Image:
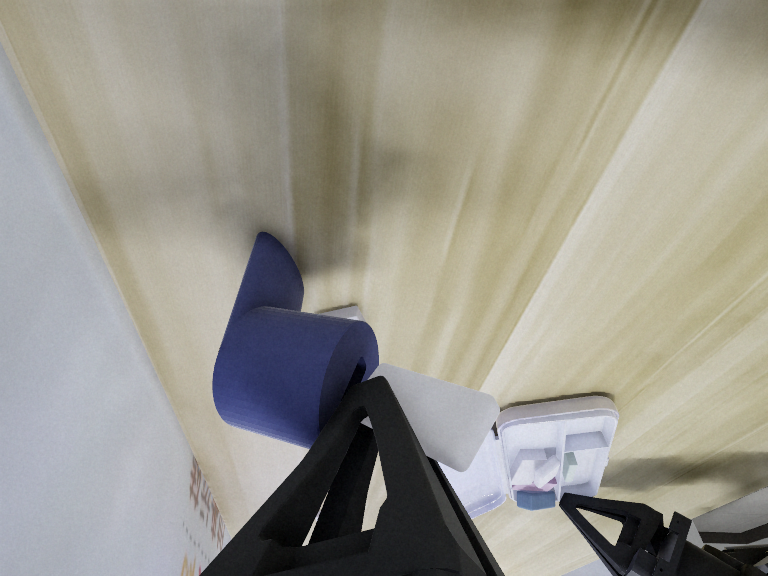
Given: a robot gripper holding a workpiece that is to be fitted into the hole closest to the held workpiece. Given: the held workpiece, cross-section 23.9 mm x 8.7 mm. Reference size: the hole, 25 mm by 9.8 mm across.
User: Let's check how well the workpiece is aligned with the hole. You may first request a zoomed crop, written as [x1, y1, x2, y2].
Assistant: [290, 230, 570, 510]
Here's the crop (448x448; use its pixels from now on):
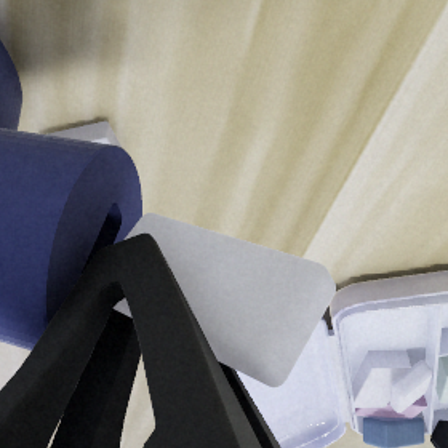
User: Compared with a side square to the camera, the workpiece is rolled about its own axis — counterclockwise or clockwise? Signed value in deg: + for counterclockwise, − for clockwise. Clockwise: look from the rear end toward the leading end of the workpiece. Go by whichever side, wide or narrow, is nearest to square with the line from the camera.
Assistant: -23
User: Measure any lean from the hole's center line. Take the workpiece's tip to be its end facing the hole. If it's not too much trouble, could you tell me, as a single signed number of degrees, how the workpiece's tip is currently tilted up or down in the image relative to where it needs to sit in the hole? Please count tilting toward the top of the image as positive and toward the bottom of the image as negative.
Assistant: +6°
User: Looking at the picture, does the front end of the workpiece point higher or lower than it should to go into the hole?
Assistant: higher
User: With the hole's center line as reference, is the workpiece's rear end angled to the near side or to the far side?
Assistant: near side
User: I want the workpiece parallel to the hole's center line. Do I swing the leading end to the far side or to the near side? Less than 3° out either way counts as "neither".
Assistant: near side
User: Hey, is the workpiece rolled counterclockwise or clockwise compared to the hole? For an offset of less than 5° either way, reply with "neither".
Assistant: neither
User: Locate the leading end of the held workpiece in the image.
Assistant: [124, 255]
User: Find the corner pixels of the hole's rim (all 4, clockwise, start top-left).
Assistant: [114, 197], [123, 219], [86, 307], [75, 287]
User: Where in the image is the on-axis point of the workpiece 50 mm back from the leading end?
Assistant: [294, 322]
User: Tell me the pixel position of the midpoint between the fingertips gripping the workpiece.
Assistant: [136, 257]
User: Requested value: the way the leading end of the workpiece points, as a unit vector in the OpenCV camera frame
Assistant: [-0.66, -0.06, 0.75]
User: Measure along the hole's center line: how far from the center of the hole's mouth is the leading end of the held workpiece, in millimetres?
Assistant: 6.3 mm
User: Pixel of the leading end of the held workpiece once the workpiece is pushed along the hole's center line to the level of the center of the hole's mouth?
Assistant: [100, 250]
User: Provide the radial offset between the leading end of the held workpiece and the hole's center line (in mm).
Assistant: 0.4 mm
